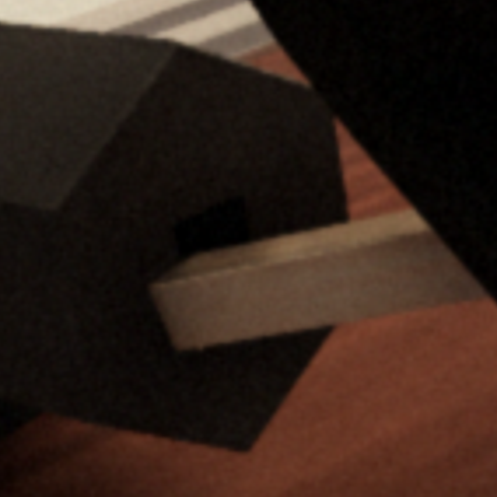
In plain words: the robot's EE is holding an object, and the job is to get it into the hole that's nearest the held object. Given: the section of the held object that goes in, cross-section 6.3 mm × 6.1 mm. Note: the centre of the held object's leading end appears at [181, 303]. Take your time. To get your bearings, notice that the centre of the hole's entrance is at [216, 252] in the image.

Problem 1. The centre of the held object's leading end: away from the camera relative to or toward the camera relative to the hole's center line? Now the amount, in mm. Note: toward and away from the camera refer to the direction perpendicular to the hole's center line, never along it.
3.7 mm toward
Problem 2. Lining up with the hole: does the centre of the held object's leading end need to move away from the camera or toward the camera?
away
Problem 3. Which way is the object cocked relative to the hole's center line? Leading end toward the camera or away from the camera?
away
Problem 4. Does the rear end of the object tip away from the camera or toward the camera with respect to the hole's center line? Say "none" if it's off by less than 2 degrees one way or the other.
toward
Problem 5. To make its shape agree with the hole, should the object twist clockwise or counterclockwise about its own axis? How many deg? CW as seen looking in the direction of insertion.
5.4 degrees clockwise
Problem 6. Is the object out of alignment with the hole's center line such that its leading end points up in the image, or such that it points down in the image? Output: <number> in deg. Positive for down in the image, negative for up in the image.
16.1
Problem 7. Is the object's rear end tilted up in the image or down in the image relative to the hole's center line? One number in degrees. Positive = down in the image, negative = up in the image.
-16.1
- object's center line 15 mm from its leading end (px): [311, 276]
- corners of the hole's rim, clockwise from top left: [173, 224], [242, 193], [257, 280], [189, 312]
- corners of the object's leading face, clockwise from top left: [141, 287], [191, 254], [220, 319], [171, 353]
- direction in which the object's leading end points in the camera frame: [-0.63, 0.16, 0.76]
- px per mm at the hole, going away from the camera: 8.9
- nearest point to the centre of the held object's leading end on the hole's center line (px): [225, 254]
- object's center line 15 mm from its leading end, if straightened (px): [313, 332]
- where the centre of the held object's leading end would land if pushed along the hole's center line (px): [172, 301]
